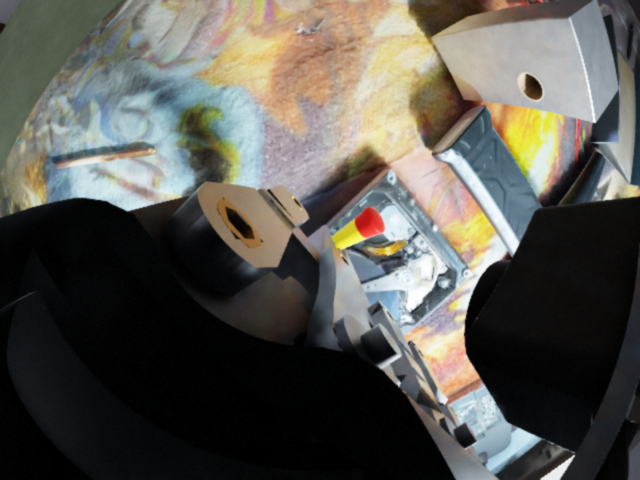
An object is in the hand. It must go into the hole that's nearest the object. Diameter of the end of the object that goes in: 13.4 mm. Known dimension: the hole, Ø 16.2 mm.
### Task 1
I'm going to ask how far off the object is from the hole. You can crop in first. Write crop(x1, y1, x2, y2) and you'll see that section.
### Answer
crop(280, 30, 640, 390)
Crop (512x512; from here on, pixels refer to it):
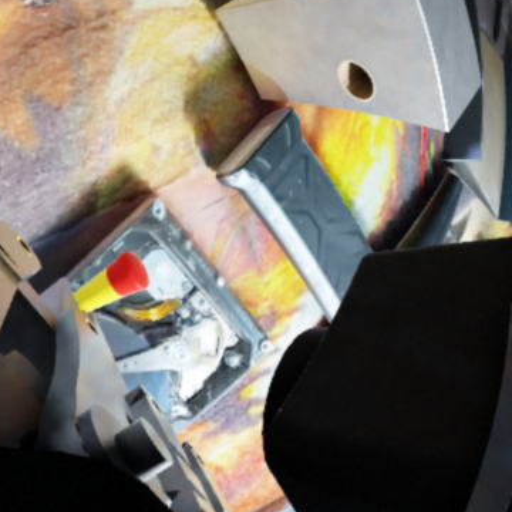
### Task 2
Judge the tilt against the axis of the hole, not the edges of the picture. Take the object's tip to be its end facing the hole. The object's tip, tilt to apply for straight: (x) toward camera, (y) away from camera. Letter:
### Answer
y
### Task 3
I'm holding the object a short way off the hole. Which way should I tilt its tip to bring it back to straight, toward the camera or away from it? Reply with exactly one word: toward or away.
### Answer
away
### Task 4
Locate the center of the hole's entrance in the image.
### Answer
x=356, y=81
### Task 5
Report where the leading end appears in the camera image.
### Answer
x=139, y=267
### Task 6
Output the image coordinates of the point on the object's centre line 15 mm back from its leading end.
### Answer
x=102, y=289
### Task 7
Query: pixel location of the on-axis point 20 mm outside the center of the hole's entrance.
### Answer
x=330, y=103
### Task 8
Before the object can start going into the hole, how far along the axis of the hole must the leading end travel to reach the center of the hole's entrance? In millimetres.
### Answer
116.3 mm
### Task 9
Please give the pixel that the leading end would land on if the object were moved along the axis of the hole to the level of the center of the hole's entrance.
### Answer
x=356, y=82
